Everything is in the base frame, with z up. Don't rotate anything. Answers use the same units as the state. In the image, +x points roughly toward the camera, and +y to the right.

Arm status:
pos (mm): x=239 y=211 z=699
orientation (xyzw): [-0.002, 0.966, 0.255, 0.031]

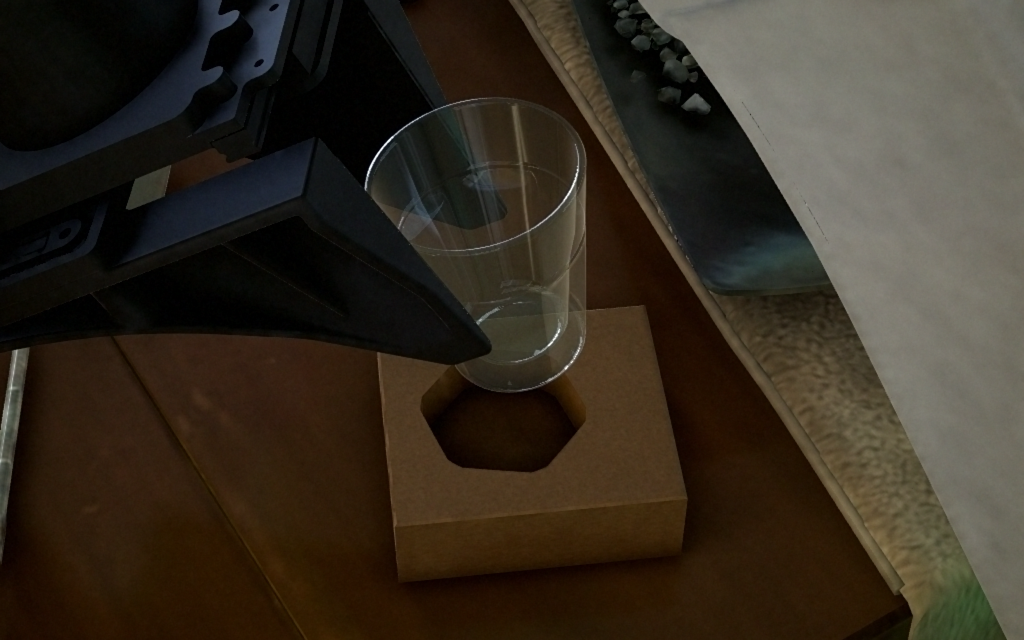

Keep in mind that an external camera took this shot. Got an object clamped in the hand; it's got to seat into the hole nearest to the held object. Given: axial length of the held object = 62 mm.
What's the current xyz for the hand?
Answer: x=239 y=211 z=699

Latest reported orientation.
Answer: [-0.002, 0.966, 0.255, 0.031]

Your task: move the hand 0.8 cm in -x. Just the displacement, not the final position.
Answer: x=-8 y=0 z=0

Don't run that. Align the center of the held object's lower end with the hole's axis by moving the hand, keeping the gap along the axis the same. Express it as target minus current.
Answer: x=-4 y=-4 z=0
